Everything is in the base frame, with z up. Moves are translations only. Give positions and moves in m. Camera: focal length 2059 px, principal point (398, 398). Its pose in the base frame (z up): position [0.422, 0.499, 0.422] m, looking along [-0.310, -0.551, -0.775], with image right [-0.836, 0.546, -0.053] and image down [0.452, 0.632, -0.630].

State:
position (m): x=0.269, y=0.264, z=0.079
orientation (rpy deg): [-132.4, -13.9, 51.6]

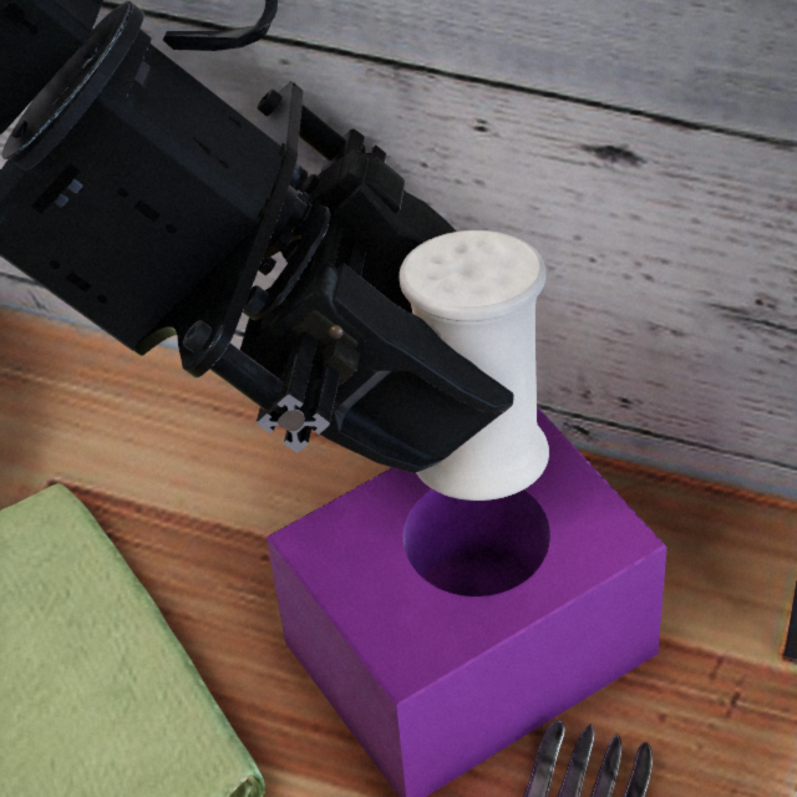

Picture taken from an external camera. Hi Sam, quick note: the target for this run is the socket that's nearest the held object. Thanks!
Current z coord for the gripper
0.079 m
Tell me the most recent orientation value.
[-132.4, -13.9, 51.6]
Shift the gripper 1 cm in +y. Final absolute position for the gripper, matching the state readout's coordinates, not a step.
x=0.269, y=0.274, z=0.079
